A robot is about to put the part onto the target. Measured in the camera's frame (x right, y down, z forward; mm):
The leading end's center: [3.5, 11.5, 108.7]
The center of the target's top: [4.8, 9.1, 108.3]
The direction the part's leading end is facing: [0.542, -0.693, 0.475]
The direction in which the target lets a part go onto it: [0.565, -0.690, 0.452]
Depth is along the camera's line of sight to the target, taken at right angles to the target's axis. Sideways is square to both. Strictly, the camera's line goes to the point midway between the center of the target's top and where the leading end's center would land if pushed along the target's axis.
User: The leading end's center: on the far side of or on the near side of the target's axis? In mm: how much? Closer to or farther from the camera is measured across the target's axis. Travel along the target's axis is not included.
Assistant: Far side, 2 mm
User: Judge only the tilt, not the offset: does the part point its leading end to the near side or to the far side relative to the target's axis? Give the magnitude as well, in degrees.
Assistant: Far side, 1.4°
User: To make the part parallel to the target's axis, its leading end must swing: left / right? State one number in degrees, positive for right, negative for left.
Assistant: +1.3
